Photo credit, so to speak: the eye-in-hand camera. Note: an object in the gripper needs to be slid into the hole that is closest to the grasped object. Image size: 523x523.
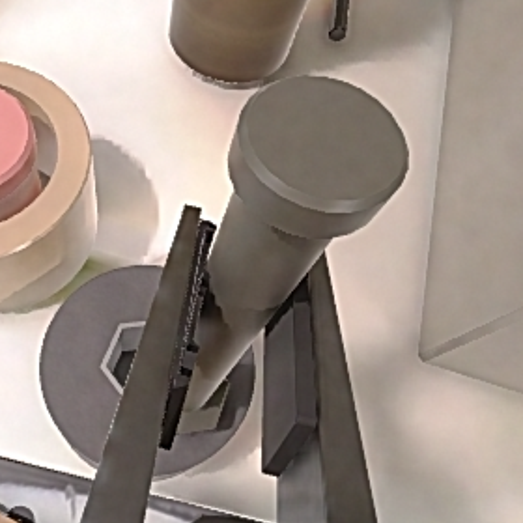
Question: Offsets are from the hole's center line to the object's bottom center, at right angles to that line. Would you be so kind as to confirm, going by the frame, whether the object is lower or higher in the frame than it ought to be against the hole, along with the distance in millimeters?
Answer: Lower, 15.2 mm
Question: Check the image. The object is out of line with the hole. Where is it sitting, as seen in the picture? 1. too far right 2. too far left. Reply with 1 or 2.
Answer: 1
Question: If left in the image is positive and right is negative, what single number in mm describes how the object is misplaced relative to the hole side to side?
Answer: -12.5 mm
